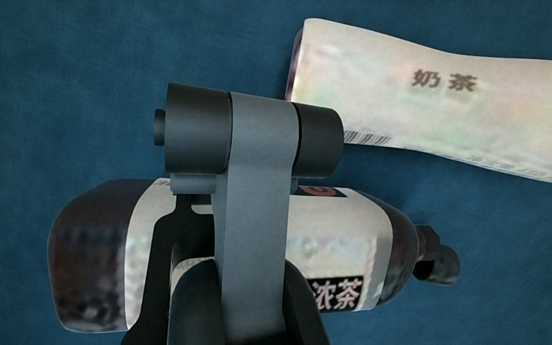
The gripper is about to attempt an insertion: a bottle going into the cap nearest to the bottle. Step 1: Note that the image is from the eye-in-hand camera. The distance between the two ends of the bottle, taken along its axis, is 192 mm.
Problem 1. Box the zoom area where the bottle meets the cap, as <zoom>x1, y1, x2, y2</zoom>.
<zoom>250, 125, 470, 345</zoom>
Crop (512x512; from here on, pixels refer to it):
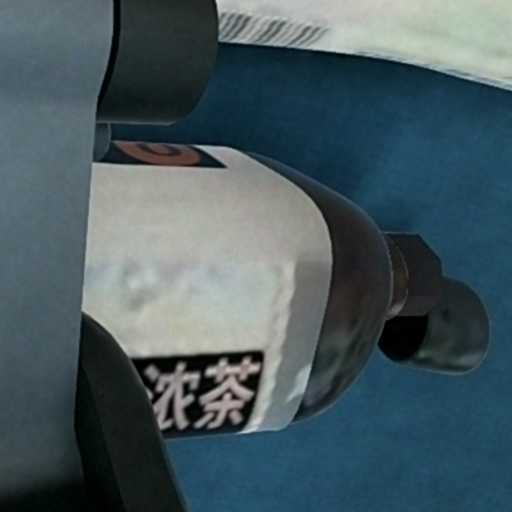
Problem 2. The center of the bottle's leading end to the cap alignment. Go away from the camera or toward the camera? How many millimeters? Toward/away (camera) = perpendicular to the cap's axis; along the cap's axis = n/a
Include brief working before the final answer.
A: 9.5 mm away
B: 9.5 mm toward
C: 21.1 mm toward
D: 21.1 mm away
Leading end at (407, 272), cap at (397, 313)
Gap along the axis ≈ 4.6 mm
Pushed straight in, it lands at (423, 275)
Its miss has a component of 23.1 px toward the camera
Scale that way ≈ 2.42 px/mm
Offset = 23.1 / 2.42 = 9.5 mm
Final answer: A
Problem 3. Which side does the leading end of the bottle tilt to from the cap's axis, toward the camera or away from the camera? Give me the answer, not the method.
Away
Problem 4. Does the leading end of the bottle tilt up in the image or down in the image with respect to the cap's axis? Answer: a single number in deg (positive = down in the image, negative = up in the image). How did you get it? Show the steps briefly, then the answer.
Leading end at (407, 272)
50 mm back along its center line: (249, 273)
If it were straight, that would be at (233, 234)
The difference has a component of 34.9 px down in the image
At about 3.78 px/mm, that's 34.9 / 3.78 = 9.2 mm
Its tail end leans asin(9.2 / 50) = 11° that way, so its leading end points up in the image
Final answer: -11
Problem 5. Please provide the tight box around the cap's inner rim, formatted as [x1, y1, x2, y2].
[371, 270, 426, 357]
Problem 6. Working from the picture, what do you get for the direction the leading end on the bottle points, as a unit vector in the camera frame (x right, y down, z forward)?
[0.97, 0.06, 0.24]
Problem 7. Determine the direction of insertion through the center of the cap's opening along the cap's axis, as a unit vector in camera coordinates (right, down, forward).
[0.98, 0.21, 0.00]
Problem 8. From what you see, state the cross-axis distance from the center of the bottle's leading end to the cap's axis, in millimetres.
15.3 mm
